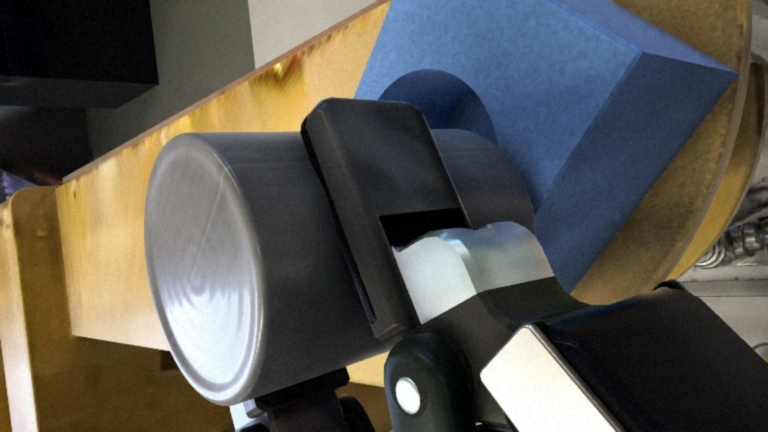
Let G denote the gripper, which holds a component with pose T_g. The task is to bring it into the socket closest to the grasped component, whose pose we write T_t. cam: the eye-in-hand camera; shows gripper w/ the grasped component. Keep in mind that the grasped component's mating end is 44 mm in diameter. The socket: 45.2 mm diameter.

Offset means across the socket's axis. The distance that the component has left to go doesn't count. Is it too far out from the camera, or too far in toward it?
Too far in toward the camera, 10 mm.
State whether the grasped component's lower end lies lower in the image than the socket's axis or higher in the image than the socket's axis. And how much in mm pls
lower, 15 mm
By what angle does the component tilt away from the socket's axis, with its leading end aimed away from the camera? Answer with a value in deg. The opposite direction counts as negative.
-1.2
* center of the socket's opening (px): (422, 163)
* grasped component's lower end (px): (454, 224)
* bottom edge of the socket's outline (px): (431, 255)
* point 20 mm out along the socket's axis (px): (360, 166)
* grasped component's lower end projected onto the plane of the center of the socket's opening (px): (460, 223)
